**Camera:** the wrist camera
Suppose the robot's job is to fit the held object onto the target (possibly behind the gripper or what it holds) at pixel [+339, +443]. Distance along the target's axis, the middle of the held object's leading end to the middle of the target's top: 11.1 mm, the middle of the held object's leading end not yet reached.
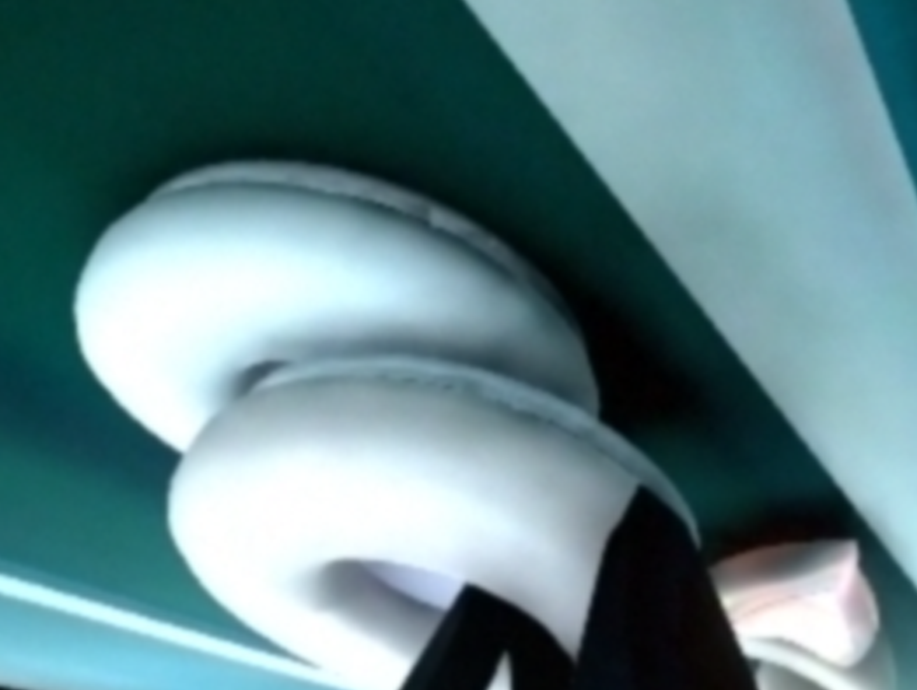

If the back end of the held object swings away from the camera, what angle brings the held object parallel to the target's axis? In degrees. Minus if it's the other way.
7
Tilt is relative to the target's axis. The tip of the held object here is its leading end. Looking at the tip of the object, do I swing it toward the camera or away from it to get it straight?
Toward
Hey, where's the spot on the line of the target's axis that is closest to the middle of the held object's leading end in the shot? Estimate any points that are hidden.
(326, 495)
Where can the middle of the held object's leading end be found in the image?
(472, 519)
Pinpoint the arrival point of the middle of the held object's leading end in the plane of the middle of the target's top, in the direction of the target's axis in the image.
(481, 467)
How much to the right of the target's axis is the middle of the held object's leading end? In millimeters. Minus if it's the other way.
27.2
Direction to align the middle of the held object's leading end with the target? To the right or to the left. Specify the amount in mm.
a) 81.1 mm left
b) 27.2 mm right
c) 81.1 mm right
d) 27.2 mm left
d
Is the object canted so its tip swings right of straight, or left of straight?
Right
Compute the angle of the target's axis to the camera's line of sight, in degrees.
65 degrees
